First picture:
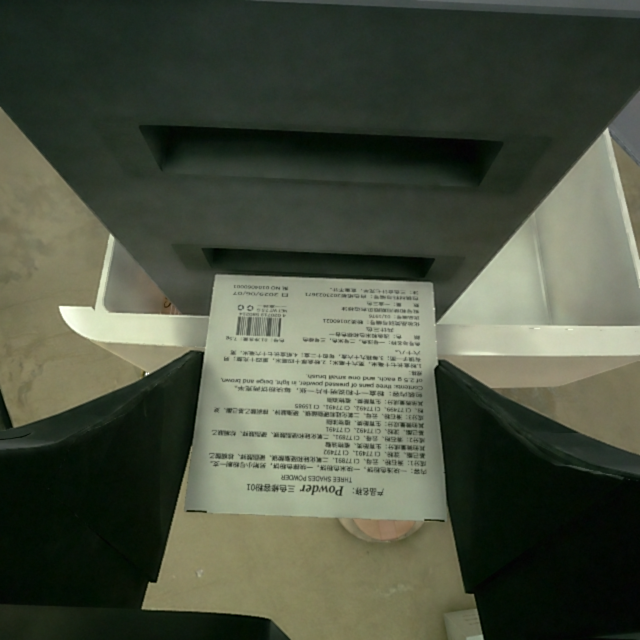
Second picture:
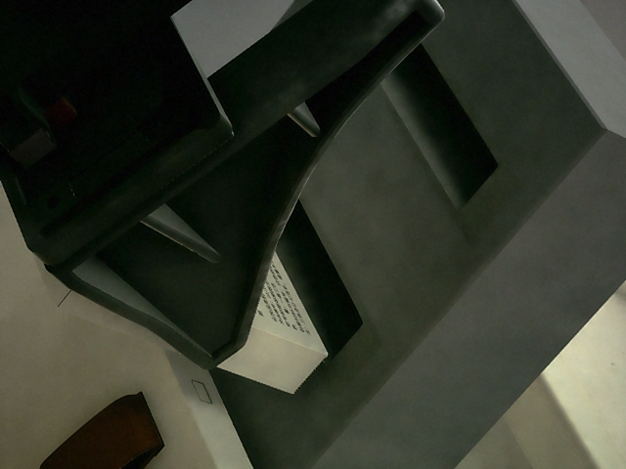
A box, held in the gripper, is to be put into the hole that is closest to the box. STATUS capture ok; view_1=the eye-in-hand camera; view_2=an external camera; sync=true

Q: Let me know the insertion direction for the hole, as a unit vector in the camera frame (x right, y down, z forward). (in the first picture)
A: [0.04, -0.95, 0.32]
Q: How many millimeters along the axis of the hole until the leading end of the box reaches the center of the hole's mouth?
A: 4.1 mm
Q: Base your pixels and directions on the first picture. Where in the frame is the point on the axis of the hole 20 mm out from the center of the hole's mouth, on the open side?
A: (315, 317)
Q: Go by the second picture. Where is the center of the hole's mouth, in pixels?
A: (293, 245)
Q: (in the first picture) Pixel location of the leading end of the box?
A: (323, 286)
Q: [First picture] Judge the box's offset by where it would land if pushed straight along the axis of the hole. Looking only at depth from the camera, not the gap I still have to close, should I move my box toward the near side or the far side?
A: Toward the near side.
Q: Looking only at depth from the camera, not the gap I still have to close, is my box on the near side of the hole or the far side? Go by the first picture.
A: It's on the far side.
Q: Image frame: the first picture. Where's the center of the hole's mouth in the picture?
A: (318, 263)
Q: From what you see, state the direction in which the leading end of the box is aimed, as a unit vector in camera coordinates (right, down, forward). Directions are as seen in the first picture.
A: [0.04, -0.94, 0.35]
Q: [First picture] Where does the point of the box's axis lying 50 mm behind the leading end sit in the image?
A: (318, 424)
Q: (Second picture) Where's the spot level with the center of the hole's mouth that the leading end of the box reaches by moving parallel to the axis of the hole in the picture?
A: (273, 280)
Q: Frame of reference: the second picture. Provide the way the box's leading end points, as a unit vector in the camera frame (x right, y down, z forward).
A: [0.71, 0.30, 0.63]
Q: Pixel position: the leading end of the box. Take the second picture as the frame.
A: (261, 276)
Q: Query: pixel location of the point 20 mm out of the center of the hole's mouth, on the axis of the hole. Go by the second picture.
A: (236, 223)
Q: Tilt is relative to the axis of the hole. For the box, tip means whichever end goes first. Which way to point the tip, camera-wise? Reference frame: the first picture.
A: Toward the camera.
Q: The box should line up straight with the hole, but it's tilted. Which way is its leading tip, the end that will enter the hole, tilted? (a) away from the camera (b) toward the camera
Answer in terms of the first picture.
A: a
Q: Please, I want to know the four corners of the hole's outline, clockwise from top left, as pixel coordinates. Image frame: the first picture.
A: (200, 247), (436, 257), (424, 277), (211, 268)
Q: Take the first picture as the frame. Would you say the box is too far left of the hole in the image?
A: No
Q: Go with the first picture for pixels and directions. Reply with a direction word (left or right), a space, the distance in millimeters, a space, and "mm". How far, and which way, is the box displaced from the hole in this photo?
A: right 2.4 mm
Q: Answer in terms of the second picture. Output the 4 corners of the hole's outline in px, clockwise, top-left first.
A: (264, 134), (364, 322), (326, 367), (230, 176)
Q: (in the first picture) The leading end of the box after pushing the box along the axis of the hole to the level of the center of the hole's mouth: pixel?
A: (324, 276)
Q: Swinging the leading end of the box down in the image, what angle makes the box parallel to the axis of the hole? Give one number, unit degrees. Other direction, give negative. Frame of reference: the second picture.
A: -1.3
